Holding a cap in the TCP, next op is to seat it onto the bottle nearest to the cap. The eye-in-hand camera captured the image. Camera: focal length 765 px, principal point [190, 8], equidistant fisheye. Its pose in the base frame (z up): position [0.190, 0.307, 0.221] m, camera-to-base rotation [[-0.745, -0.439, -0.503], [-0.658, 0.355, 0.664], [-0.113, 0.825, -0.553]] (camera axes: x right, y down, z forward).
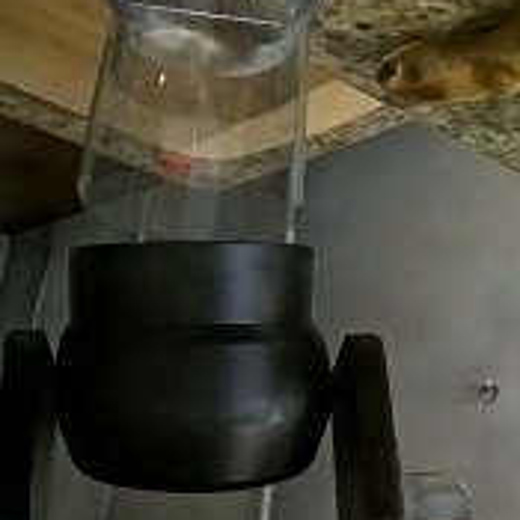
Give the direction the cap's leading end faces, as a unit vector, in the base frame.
[0.21, -0.07, -0.97]

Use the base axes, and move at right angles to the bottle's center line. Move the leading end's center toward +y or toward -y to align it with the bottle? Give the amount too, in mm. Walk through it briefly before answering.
Move to the right ≈ -1.8 mm, along [-0.77, -0.63, 0.00]
Move away from the viewer ≈ -0.7 mm, along [-0.63, 0.77, 0.00]
y: -1.8 × -0.63 + -0.7 × 0.77 = 0.6 mm
Final answer: 0.6 mm +y

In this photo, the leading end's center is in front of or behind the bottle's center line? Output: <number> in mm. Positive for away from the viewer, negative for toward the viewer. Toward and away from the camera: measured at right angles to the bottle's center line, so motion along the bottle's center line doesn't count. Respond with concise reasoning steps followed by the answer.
Leading end at [191, 252], bottle at [187, 213]
Gap along the axis ≈ 7.7 mm
Pushed straight on, it lands at [196, 215]
Its miss has a component of 1.1 px away from the viewer
Scale that way ≈ 1.6 px/mm
Offset = 1.1 / 1.6 = 0.7 mm
Final answer: 0.7

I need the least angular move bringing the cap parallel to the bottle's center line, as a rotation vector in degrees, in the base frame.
[4, 12, 0]

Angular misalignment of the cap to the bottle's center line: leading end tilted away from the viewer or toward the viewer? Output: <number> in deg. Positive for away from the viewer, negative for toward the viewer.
-11

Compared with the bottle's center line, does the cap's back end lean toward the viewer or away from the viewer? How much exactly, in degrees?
11° away

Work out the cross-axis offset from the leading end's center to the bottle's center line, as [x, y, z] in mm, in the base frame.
[1.8, 0.6, 0.0]

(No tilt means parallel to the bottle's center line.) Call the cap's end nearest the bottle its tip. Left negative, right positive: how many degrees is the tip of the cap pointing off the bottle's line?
-7°

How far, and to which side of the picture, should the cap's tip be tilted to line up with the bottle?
7° to the right

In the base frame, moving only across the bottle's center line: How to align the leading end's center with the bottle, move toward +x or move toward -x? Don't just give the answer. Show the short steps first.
Move to the right ≈ -1.8 mm, along [-0.77, -0.63, 0.00]
Move away from the viewer ≈ -0.7 mm, along [-0.63, 0.77, 0.00]
x: -1.8 × -0.77 + -0.7 × -0.63 = 1.8 mm
Final answer: +x

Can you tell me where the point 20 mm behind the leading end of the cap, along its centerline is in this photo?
[192, 356]

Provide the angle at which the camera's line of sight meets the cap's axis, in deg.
85

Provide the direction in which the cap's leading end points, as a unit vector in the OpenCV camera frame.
[0.00, -0.92, 0.39]

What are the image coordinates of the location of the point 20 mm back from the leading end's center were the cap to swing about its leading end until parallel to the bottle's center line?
[179, 354]
